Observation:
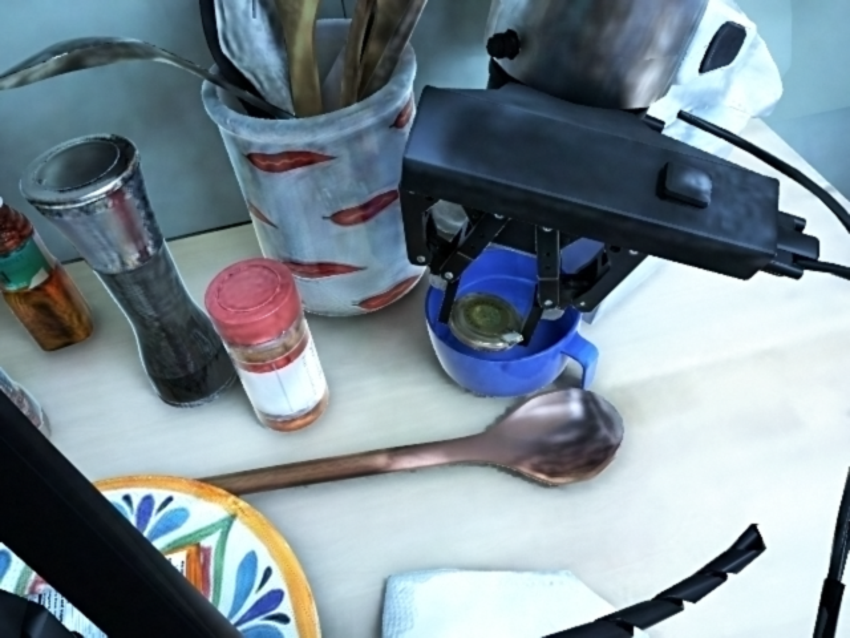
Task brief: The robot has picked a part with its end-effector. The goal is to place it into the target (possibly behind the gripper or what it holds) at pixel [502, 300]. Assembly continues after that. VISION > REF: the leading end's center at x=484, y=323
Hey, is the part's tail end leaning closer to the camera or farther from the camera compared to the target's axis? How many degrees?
Farther, 4°

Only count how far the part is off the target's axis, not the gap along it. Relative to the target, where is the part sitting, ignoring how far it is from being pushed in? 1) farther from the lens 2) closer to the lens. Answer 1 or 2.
2

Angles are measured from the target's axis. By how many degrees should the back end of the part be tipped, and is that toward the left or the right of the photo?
14°, toward the left.

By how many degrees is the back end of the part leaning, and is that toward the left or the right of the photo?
14°, toward the right.

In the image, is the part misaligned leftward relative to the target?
Yes

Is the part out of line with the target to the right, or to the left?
left
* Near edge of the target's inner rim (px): x=505, y=359
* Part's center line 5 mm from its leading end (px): x=486, y=318
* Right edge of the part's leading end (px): x=522, y=329
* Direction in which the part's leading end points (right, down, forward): [-0.15, 0.70, 0.70]
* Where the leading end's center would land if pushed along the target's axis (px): x=485, y=338
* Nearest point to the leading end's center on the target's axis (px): x=502, y=285
